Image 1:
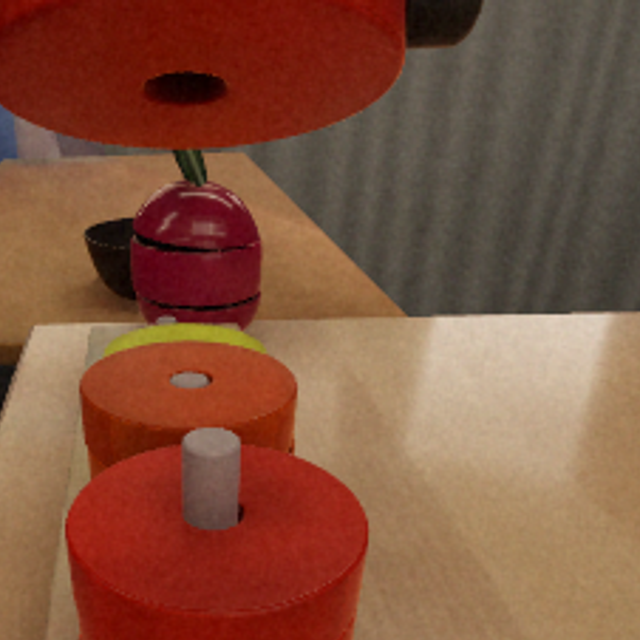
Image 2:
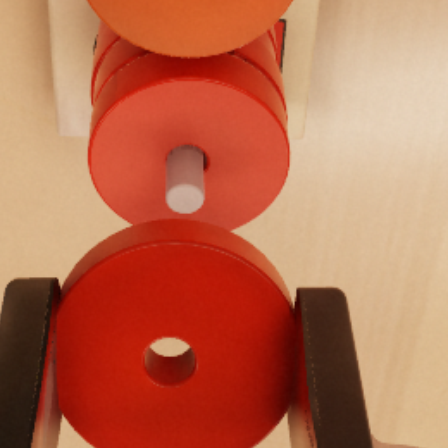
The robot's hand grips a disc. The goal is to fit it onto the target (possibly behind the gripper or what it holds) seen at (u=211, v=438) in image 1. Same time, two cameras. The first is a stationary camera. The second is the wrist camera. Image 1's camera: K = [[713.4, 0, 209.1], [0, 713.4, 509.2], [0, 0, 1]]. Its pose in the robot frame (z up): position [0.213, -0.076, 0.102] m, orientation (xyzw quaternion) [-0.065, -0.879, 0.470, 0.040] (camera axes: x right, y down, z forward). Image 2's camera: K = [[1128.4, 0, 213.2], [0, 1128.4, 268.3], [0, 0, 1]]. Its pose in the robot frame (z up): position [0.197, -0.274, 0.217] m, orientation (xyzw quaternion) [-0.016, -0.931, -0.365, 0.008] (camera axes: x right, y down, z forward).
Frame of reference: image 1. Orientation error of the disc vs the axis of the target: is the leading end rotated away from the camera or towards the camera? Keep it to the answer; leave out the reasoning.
Towards
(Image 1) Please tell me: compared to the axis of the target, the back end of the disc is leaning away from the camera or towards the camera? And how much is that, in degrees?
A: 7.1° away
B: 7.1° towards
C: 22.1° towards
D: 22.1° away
D
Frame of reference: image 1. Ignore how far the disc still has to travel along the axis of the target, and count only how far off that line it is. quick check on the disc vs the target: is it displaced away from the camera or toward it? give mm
away from the camera, 1.8 mm
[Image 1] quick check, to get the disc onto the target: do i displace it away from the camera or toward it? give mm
toward the camera, 1.8 mm
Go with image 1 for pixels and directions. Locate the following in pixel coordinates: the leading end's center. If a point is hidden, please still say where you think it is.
(192, 90)
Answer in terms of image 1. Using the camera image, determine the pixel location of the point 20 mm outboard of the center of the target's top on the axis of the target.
(213, 259)
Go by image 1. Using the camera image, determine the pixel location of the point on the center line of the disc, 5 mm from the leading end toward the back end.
(190, 28)
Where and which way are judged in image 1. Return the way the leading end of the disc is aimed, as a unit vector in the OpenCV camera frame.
[0.03, 0.98, 0.20]
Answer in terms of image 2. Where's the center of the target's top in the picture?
(184, 199)
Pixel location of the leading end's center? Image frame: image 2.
(174, 333)
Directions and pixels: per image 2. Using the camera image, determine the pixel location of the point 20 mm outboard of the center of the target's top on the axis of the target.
(185, 277)
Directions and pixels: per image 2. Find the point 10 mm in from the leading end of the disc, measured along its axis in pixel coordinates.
(174, 361)
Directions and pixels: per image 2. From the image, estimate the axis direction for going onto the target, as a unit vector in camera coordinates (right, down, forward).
[-0.03, -0.68, 0.73]
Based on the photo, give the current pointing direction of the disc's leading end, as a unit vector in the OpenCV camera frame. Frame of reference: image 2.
[-0.03, -0.35, 0.94]
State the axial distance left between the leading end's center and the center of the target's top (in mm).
34.4
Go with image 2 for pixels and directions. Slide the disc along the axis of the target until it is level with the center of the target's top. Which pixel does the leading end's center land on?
(174, 190)
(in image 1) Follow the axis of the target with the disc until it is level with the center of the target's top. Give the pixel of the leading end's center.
(193, 431)
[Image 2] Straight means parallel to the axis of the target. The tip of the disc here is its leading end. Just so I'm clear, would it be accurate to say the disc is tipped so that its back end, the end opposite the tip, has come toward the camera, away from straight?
Yes
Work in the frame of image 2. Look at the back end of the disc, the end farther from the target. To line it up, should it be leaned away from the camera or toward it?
Away
